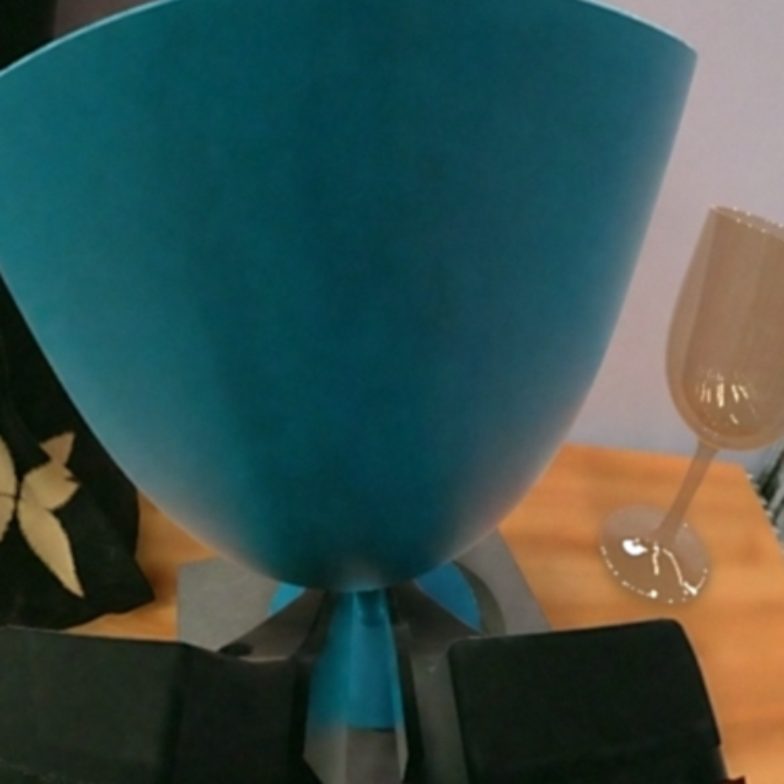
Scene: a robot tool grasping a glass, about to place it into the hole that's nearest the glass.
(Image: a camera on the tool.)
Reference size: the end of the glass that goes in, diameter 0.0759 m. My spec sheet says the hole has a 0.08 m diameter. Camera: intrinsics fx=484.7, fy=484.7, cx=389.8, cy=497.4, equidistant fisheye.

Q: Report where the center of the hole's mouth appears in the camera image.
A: [398, 630]

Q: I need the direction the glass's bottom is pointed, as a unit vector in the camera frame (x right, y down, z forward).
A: [0.02, 0.60, 0.80]

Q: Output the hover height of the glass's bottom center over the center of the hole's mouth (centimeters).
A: 0.72 cm

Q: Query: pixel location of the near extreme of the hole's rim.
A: [409, 732]

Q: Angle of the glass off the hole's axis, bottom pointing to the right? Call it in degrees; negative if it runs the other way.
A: 0

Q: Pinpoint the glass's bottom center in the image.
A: [373, 624]

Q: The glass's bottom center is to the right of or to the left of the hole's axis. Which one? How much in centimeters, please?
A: Left, 0.91 cm

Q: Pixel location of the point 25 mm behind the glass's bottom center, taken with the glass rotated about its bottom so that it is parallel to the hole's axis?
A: [368, 584]

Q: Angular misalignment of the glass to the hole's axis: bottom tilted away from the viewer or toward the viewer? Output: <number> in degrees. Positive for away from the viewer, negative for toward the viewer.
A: 9
